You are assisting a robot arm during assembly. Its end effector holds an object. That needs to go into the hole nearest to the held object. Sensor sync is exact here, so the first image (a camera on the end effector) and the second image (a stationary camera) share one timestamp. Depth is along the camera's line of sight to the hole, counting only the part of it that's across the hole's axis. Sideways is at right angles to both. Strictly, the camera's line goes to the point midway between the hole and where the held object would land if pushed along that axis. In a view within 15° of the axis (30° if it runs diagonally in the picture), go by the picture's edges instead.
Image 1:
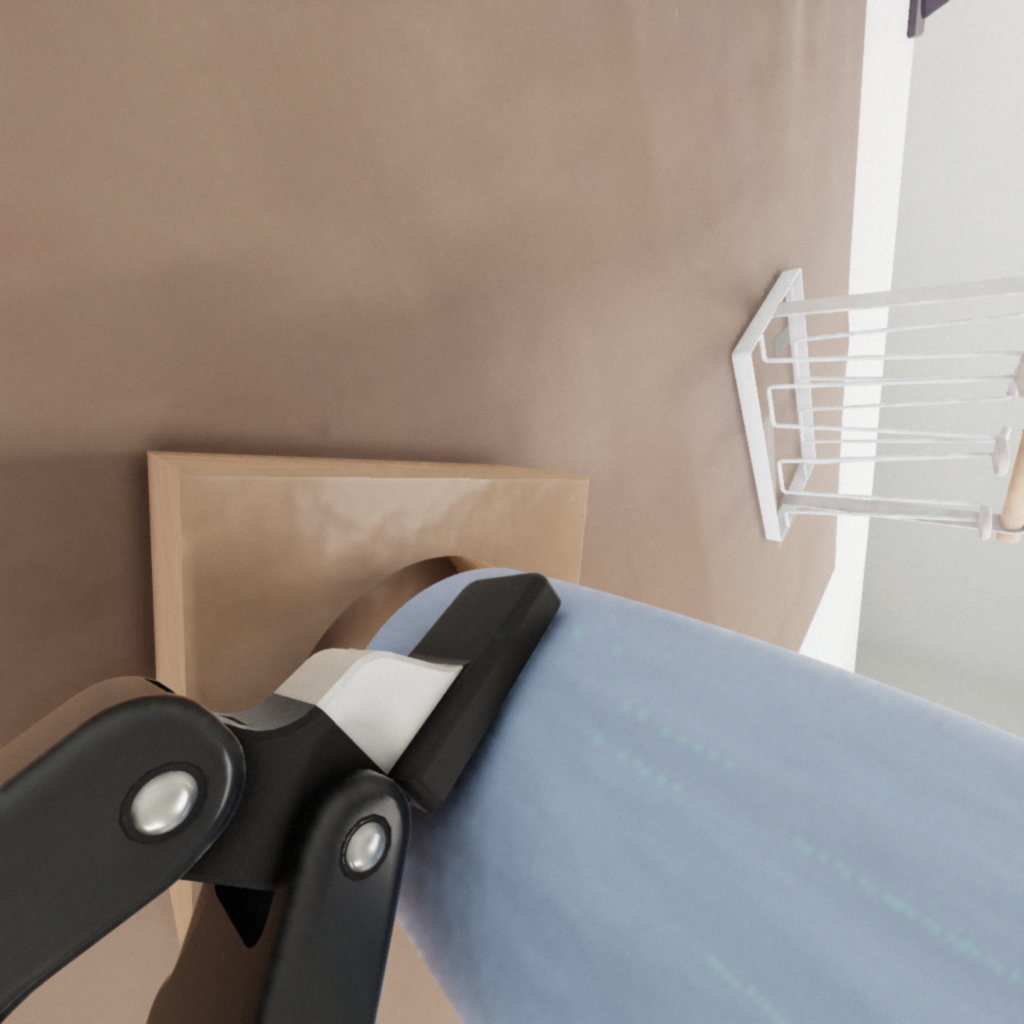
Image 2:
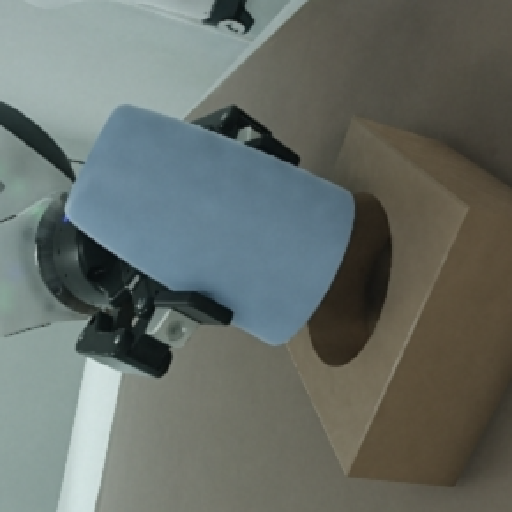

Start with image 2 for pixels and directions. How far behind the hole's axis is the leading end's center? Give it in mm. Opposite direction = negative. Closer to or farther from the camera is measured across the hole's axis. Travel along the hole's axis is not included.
-4

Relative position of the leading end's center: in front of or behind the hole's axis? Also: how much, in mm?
In front, 4 mm

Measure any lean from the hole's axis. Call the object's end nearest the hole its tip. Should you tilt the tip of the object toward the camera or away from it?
away

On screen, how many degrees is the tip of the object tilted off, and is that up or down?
14°, down

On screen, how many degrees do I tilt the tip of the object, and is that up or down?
14°, up
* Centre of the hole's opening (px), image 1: (432, 694)
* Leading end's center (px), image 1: (486, 715)
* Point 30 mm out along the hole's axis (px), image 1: (500, 748)
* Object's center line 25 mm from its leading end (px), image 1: (543, 755)
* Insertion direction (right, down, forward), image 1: [-0.69, -0.16, 0.71]
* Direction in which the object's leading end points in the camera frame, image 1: [-0.55, 0.03, 0.83]
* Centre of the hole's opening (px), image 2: (344, 278)
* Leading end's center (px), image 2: (308, 267)
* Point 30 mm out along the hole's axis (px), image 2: (287, 266)
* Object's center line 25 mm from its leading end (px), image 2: (261, 243)
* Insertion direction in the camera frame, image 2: [0.92, 0.20, 0.35]
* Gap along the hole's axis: 21 mm
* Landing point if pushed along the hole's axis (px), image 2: (349, 275)
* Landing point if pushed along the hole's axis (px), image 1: (441, 681)

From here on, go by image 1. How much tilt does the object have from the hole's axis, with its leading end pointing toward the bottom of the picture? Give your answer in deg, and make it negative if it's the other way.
1
